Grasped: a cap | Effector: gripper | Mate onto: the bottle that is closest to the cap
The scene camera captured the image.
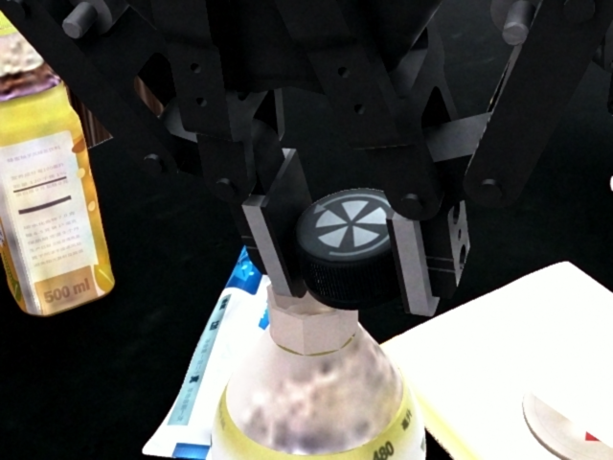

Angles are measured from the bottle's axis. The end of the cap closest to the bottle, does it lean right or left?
It leans right.

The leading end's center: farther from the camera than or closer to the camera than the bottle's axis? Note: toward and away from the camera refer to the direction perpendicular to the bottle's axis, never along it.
closer

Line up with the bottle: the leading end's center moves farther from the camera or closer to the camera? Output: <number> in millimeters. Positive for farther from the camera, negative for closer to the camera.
3

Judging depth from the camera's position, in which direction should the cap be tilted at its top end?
Away from the camera's position

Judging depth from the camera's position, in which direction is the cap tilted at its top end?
Toward the camera's position
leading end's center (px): x=360, y=268
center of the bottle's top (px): x=311, y=290
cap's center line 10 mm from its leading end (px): x=354, y=241
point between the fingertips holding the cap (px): x=359, y=265
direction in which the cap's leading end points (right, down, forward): [0.20, 0.75, 0.63]
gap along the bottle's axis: 9 mm
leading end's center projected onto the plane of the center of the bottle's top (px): x=361, y=295
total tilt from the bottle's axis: 11°
